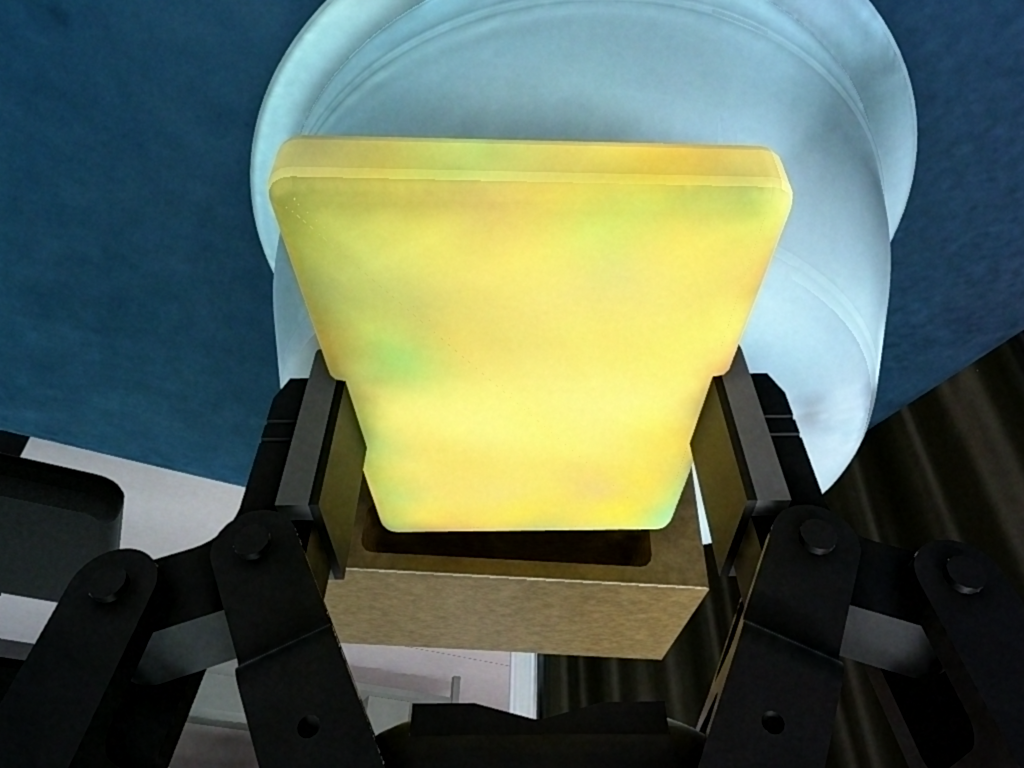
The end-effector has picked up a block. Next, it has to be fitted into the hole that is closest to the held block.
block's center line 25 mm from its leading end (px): (526, 461)
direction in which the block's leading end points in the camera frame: [0.00, 0.60, 0.80]
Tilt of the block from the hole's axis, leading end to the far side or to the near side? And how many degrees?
2° to the far side
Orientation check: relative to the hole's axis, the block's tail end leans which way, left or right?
left
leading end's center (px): (525, 512)
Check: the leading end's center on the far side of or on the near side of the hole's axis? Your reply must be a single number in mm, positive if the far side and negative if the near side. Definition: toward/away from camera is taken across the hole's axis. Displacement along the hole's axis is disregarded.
4
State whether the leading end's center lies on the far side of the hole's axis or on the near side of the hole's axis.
far side
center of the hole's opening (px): (507, 534)
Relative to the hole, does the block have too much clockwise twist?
No.
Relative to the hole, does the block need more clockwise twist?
Yes.
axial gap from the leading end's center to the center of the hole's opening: 5 mm
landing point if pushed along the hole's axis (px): (523, 521)
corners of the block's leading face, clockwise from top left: (390, 493), (659, 491), (664, 532), (385, 534)
